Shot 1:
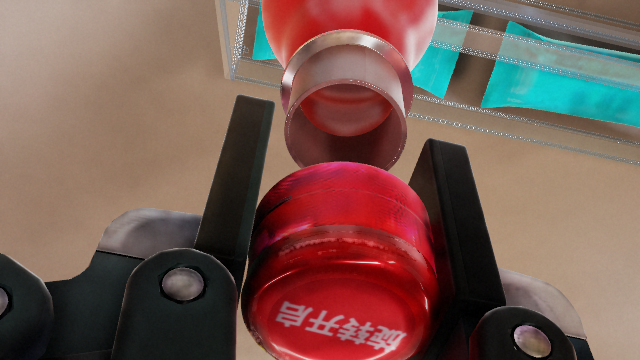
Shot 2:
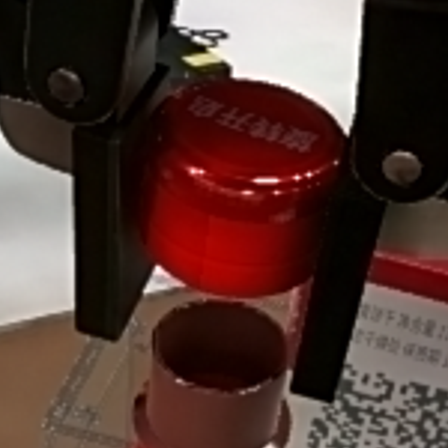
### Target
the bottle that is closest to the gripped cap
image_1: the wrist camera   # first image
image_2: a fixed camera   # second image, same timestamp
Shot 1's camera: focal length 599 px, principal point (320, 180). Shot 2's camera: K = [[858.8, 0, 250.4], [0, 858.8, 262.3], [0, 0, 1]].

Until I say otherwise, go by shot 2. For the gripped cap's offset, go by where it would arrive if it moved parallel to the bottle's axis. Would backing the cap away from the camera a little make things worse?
No
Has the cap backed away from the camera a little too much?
No
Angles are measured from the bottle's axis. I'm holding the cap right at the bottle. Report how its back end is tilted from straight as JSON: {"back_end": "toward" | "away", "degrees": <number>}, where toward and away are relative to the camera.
{"back_end": "toward", "degrees": 5}
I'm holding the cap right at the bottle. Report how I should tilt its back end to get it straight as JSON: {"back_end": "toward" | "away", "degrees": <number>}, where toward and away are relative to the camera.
{"back_end": "away", "degrees": 5}
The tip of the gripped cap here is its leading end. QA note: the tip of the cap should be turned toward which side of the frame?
Right
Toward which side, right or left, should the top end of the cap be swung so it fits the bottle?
left
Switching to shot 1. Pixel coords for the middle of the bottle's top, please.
(345, 135)
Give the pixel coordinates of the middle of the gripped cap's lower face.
(340, 229)
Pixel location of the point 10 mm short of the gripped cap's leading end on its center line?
(340, 276)
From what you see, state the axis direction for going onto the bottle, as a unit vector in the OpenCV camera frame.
[0.05, -0.56, 0.83]
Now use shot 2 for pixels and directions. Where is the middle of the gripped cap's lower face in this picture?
(234, 233)
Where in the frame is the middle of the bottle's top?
(221, 342)
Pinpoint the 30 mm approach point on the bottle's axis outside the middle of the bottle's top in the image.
(240, 192)
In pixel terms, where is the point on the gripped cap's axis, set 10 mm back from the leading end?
(243, 179)
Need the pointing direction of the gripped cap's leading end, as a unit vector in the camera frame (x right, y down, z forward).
[-0.13, 0.74, 0.66]
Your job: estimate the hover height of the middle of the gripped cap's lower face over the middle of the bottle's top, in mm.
25
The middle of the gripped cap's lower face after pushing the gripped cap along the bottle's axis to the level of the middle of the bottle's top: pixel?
(219, 355)
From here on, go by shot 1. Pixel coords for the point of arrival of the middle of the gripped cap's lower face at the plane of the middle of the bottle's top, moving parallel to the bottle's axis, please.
(343, 149)
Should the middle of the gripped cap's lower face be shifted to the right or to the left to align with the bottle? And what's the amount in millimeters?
0 mm
